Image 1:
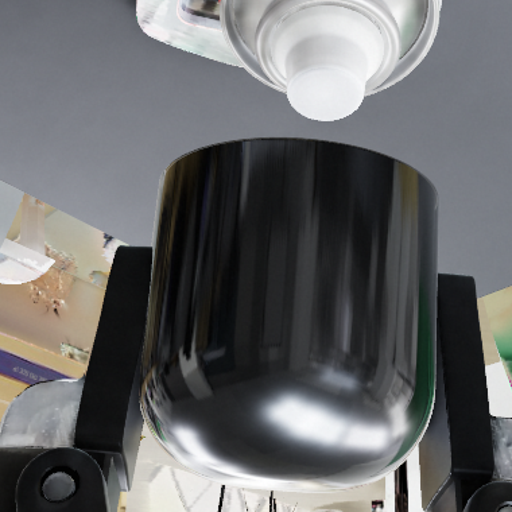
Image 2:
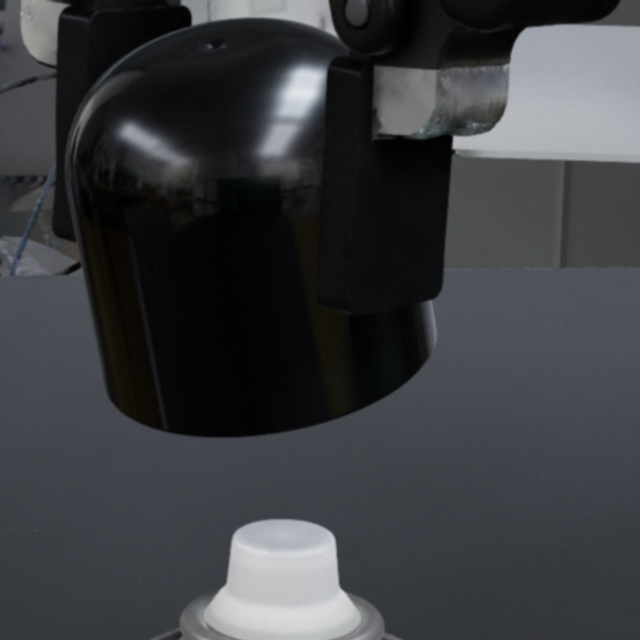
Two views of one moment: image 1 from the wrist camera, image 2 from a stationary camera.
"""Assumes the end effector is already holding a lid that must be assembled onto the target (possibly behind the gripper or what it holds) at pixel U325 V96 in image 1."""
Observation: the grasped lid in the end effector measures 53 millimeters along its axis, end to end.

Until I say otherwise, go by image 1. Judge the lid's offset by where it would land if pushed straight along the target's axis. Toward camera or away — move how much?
0.8 mm away from the camera.

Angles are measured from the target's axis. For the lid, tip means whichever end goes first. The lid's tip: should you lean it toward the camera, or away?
away

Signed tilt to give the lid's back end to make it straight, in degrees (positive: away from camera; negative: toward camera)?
-15°

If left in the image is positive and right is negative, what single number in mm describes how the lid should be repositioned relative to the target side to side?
-4.2 mm
